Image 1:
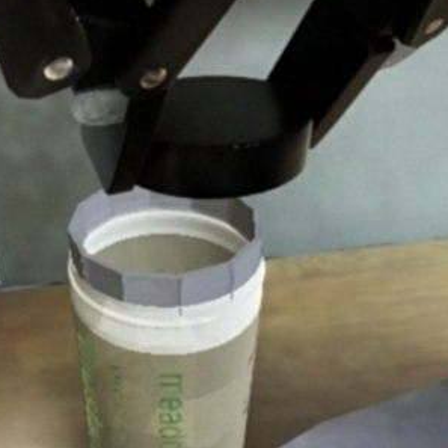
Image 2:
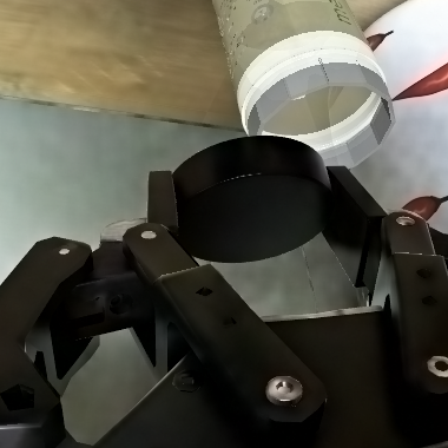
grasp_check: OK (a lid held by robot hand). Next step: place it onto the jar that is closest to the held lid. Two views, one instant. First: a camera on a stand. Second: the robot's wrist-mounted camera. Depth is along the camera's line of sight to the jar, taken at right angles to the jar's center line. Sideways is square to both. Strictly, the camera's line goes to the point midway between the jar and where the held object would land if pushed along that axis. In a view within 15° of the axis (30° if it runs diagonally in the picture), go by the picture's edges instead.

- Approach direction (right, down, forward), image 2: [-0.06, -0.77, 0.64]
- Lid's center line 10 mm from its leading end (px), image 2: (251, 215)
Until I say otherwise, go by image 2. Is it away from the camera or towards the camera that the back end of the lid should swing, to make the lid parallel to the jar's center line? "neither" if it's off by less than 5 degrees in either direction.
neither
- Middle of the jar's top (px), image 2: (326, 135)
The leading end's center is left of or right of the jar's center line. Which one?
Left
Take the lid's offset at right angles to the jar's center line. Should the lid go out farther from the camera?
No
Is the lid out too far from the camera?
Yes
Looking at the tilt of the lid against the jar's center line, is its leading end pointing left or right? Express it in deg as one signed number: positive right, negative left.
1
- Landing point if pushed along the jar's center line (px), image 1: (204, 165)
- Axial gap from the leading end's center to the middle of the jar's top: 4.1 mm
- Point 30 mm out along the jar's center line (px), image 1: (159, 96)
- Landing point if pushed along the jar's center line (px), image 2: (244, 177)
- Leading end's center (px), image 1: (204, 152)
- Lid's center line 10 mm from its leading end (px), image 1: (206, 117)
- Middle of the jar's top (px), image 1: (162, 219)
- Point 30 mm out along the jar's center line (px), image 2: (354, 222)
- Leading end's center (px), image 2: (246, 188)
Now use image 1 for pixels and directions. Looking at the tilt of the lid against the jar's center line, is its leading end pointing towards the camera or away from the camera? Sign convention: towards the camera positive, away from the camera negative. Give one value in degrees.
0
